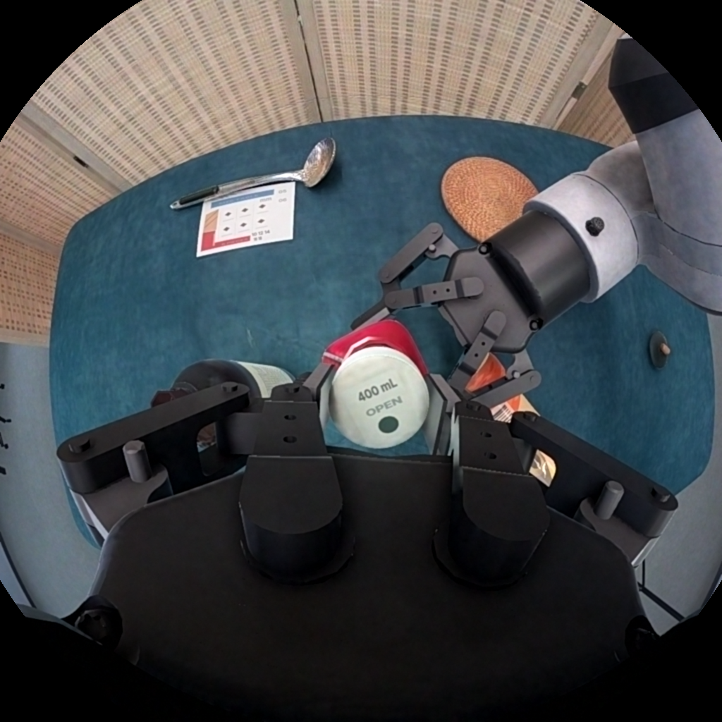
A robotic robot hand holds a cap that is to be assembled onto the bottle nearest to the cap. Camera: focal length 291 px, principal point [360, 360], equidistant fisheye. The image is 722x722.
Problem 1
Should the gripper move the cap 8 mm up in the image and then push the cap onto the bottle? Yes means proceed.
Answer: No. Swing the cap's rear end 16 degrees up in the image, pivoting on its lower end. Then make that move, and push it straight on.
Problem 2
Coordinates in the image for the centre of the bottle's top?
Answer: [377, 372]
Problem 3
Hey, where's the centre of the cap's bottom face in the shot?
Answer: [378, 391]
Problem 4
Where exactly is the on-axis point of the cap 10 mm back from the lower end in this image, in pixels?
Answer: [378, 398]
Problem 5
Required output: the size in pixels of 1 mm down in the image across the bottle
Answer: 2.1
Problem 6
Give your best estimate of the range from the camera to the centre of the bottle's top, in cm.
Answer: 13.8 cm
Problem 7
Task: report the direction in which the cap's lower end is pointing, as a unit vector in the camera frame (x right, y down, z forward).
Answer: [0.05, -0.22, 0.97]
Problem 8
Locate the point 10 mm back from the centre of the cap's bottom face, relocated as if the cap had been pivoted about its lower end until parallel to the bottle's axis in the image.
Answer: [378, 392]
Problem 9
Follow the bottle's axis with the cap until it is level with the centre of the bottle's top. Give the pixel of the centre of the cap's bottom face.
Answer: [378, 390]
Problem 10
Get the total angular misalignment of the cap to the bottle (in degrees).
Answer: 16
